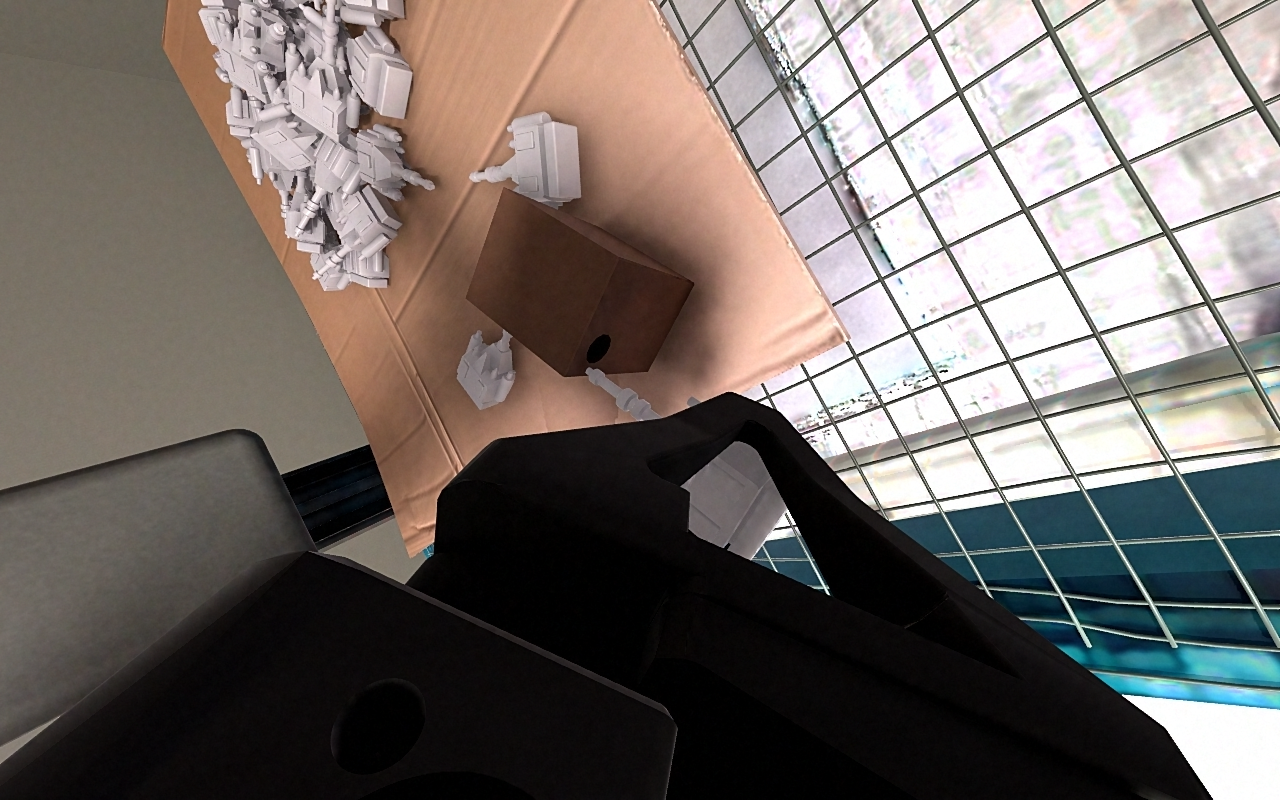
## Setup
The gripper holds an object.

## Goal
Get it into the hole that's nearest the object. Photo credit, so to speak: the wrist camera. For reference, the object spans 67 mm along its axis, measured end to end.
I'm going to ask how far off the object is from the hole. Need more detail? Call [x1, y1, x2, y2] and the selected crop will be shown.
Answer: [540, 310, 670, 440]
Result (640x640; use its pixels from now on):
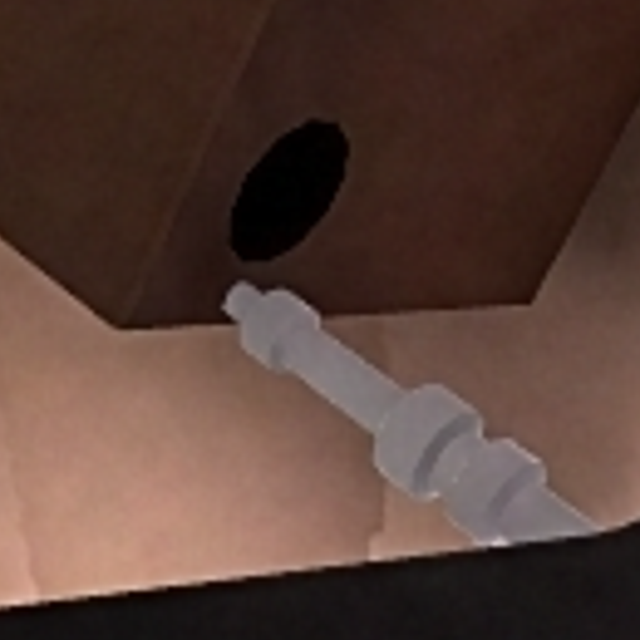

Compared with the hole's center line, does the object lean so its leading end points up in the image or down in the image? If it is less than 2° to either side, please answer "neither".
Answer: neither

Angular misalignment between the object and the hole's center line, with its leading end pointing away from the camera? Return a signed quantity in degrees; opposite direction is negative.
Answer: 1
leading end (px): (236, 298)
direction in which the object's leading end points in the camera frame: [-0.74, -0.54, 0.40]
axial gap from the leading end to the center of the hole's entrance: 1.6 mm
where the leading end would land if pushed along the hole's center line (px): (218, 284)
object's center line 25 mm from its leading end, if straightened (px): (545, 535)
